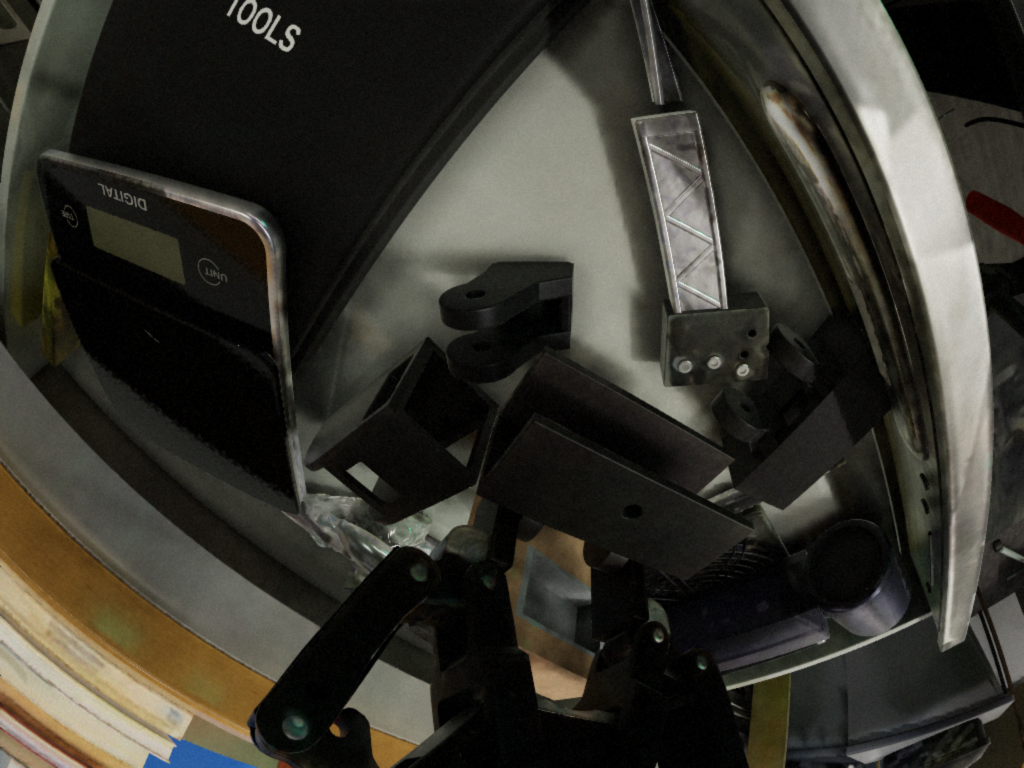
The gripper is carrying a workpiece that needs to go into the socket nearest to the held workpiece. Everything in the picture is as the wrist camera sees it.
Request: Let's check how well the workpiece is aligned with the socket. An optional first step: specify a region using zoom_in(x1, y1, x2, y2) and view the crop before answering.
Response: zoom_in(360, 288, 840, 768)
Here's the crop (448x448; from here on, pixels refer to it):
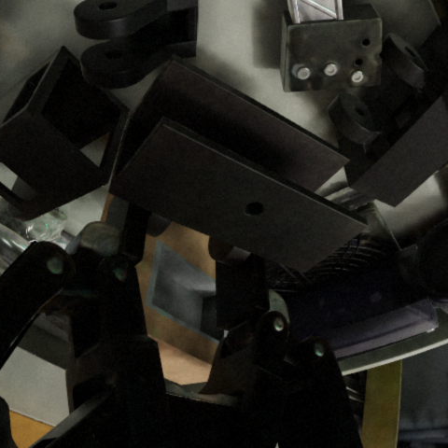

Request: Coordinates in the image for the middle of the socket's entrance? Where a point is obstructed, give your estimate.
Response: (193, 297)

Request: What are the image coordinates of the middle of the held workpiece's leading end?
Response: (179, 235)

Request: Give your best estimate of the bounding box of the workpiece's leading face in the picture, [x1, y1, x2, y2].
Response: [130, 204, 223, 259]

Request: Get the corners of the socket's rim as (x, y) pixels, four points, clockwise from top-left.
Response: (161, 245), (226, 291), (223, 343), (151, 303)

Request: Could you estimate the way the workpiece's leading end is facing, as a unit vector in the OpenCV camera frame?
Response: [-0.47, 0.67, 0.57]

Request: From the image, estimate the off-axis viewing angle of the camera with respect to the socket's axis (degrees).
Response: 55°

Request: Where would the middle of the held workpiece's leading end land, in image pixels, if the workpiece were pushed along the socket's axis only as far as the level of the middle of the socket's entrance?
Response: (161, 242)

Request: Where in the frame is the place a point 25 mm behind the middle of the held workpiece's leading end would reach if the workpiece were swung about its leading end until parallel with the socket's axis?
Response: (234, 212)

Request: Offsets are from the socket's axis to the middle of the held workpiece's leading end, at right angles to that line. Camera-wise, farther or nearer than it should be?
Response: Nearer

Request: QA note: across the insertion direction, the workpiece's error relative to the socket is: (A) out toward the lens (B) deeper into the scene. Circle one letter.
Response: A

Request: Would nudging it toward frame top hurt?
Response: Yes

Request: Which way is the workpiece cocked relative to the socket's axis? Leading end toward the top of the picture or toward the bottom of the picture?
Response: down

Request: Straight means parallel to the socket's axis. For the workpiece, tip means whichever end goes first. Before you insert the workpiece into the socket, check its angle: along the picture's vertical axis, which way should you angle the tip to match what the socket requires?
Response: Up

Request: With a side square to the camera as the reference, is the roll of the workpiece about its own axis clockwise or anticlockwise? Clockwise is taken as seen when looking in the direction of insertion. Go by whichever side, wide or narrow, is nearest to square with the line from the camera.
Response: anticlockwise

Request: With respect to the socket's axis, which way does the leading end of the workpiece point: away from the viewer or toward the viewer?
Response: away

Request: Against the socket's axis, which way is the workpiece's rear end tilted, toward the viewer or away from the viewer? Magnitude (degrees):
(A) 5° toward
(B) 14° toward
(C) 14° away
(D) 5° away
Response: B

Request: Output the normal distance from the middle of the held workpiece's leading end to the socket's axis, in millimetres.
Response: 26 mm
